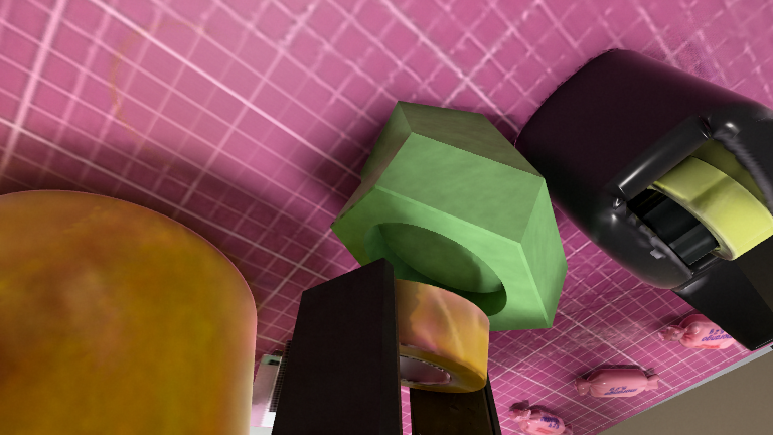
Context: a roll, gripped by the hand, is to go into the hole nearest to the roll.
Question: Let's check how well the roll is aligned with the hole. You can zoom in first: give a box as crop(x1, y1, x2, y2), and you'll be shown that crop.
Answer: crop(330, 120, 640, 430)
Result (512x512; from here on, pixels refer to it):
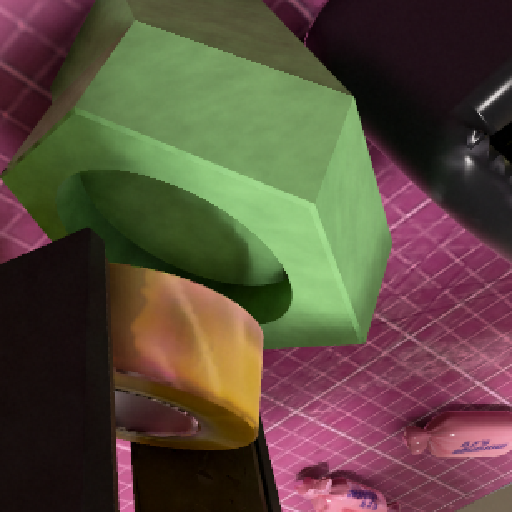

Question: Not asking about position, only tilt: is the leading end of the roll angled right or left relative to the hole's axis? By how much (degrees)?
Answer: 15 degrees left

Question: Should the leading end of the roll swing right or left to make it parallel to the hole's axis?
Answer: right
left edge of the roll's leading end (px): (12, 289)
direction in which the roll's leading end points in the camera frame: [0.21, -0.80, 0.56]
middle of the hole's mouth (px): (165, 254)
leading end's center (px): (133, 319)
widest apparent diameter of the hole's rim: 260 px
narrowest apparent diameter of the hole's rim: 113 px

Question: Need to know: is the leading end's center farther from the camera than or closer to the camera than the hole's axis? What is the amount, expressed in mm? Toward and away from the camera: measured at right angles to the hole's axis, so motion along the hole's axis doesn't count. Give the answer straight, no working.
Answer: 4.5 mm farther

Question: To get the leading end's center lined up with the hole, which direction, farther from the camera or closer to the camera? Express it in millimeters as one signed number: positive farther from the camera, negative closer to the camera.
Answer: -4.5

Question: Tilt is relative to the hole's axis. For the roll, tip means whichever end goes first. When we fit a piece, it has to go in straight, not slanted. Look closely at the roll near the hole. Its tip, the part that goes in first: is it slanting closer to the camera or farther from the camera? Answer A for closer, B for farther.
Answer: B

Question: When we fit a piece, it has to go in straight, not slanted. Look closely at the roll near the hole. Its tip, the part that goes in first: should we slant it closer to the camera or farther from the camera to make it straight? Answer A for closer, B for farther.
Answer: A
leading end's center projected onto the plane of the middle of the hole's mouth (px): (161, 264)
